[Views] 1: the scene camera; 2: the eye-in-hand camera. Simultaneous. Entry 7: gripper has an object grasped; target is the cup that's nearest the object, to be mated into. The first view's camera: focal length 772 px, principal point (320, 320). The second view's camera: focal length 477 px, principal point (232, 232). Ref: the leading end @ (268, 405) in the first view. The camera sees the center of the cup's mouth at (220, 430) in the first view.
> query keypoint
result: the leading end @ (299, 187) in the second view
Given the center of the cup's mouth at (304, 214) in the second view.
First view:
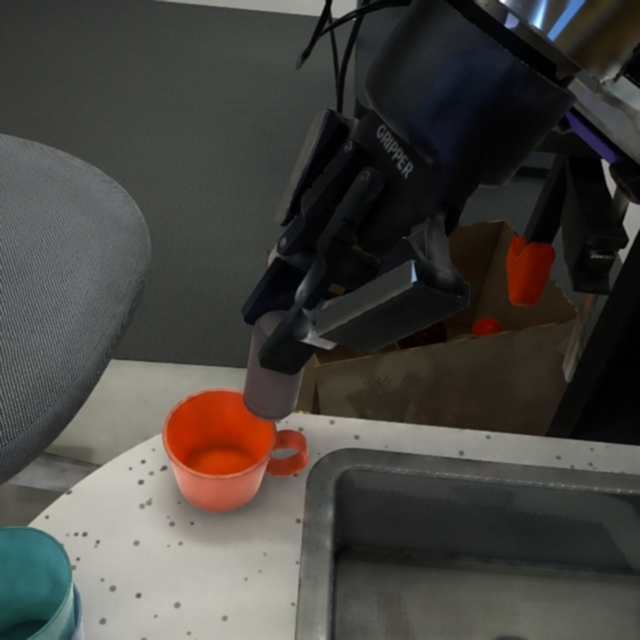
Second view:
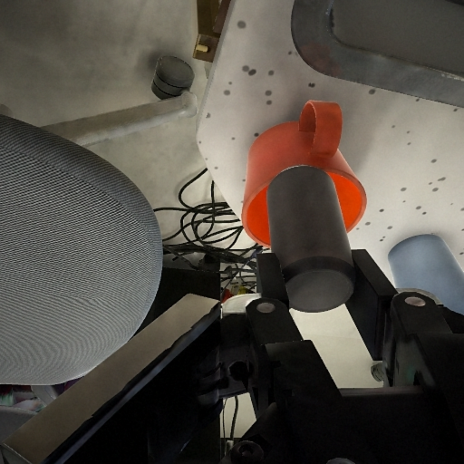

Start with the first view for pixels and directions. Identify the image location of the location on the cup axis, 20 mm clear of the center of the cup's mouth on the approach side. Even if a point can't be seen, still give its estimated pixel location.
(220, 405)
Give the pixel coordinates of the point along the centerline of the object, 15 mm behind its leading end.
(272, 384)
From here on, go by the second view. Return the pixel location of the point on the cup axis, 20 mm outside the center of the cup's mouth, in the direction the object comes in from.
(311, 248)
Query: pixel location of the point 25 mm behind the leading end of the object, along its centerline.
(306, 230)
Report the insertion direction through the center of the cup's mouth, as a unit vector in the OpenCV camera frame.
[-0.08, -0.77, 0.63]
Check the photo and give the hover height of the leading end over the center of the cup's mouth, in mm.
7.9
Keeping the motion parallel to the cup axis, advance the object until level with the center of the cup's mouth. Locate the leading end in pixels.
(296, 174)
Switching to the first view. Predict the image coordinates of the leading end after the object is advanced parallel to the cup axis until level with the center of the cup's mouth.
(267, 414)
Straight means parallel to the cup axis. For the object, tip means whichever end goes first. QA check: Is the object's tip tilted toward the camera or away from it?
The tip is tilted 5° toward the camera.
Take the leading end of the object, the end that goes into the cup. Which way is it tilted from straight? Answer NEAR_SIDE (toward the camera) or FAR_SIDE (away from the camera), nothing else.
NEAR_SIDE
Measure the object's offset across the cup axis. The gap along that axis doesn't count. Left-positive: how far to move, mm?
24.3 mm
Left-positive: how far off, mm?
-24.3 mm
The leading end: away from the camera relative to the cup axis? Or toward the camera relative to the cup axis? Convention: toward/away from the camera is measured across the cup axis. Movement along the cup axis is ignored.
Away
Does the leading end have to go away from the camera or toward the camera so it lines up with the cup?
Toward
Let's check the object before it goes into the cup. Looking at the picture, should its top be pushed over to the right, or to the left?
Left
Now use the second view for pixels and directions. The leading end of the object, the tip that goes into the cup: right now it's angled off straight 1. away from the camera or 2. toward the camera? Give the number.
1
